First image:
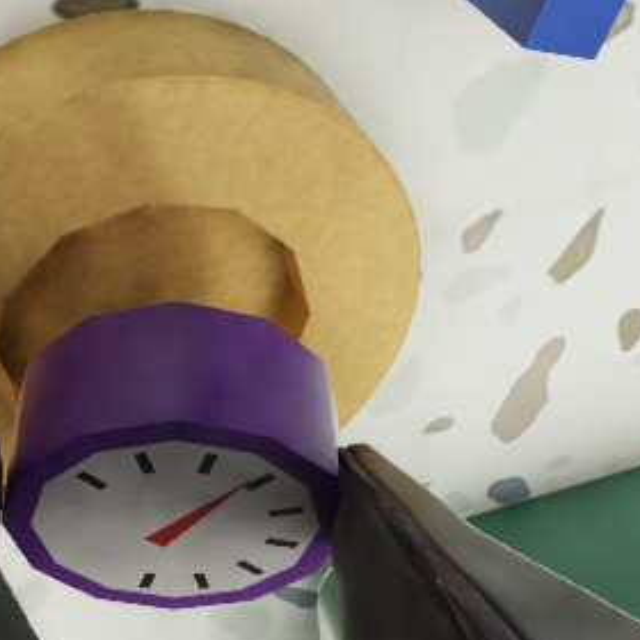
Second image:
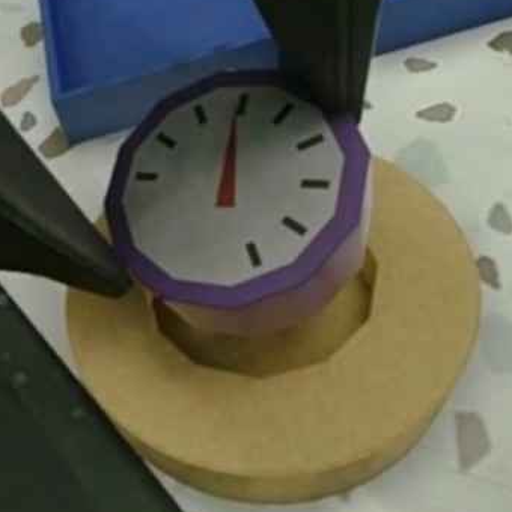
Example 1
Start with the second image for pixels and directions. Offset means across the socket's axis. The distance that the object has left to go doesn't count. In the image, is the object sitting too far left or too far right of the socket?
Left

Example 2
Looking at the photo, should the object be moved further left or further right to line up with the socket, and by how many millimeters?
Further right, 0.7 mm

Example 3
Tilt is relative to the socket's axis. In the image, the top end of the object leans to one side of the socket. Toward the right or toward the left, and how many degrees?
Toward the left, 9°

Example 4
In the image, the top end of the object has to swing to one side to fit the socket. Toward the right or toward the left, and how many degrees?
Toward the right, 9°

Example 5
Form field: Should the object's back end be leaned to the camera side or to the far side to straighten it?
The back end should be leaned 14° to the far side.

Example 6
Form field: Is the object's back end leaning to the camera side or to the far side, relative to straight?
The back end leans 14° to the camera side.
